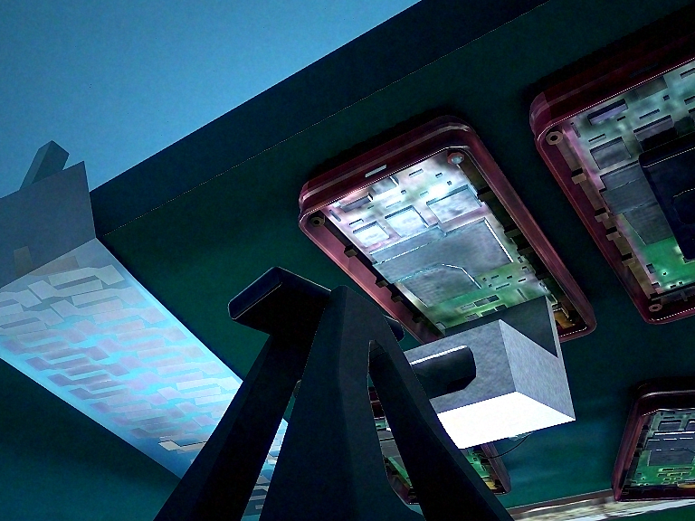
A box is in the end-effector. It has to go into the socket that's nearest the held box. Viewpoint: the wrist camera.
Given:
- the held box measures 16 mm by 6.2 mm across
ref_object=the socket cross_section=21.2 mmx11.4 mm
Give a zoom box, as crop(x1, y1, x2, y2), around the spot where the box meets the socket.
crop(250, 140, 560, 450)
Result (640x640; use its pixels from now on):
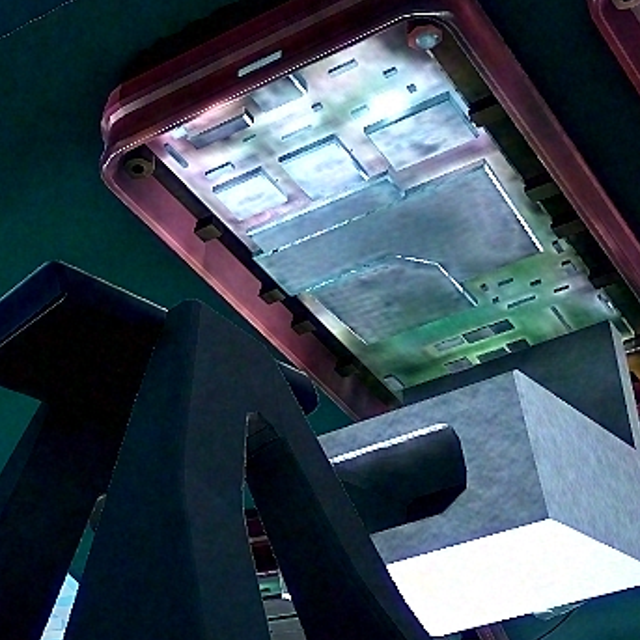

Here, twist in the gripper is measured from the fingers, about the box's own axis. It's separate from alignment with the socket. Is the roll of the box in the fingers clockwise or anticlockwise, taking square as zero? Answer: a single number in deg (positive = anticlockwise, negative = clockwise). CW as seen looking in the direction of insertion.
6

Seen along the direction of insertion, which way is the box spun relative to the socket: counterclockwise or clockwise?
It's spun counterclockwise.

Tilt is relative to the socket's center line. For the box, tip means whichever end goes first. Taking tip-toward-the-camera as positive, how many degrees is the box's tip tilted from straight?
6 degrees

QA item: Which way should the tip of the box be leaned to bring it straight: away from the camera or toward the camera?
The tip should be leaned 6° away from the camera.

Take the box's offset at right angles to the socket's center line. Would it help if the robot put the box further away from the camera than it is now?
No

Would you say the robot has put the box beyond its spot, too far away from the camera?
Yes
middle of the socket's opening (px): (390, 483)
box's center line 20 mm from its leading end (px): (168, 381)
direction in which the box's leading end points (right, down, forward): [0.63, 0.33, 0.70]
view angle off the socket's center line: 28°
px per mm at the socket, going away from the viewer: 6.9
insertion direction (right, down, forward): [0.55, 0.32, 0.77]
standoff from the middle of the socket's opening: 17.4 mm
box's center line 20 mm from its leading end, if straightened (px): (182, 383)
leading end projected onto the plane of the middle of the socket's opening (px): (338, 452)
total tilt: 6°
